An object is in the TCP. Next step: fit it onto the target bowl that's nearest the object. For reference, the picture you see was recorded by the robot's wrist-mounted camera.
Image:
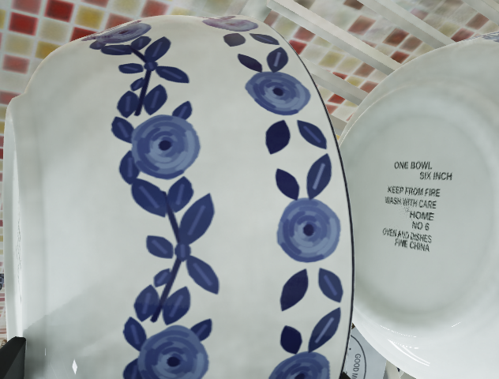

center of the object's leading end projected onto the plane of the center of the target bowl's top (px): (333, 240)
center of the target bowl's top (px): (400, 209)
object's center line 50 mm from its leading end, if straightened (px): (75, 230)
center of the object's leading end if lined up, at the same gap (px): (272, 197)
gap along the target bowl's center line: 54.8 mm

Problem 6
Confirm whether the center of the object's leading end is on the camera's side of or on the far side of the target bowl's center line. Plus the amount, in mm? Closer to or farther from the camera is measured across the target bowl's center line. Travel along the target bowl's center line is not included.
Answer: far side, 36.2 mm
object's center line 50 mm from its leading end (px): (74, 245)

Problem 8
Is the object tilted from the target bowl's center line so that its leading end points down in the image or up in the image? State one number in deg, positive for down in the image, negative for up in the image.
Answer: -6

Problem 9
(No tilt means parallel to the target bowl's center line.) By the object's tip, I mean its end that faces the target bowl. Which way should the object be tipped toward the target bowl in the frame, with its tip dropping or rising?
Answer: dropping

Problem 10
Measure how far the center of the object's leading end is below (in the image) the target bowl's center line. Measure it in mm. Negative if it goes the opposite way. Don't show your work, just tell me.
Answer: 13.9

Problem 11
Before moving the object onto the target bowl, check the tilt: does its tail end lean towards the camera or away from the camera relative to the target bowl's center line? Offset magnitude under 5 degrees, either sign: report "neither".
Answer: neither
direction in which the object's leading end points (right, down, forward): [0.88, -0.02, 0.48]
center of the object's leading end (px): (216, 236)
